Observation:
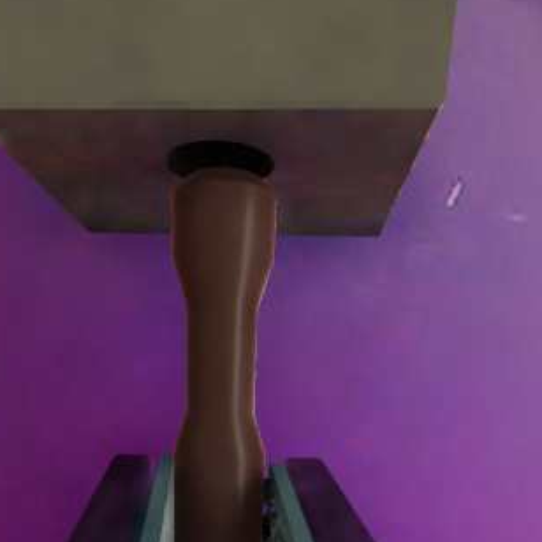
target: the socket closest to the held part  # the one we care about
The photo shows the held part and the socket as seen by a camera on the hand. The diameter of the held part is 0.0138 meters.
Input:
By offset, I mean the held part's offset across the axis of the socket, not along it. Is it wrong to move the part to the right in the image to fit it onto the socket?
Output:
Yes
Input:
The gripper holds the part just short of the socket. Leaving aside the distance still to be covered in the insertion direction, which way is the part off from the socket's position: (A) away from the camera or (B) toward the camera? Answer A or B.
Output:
B
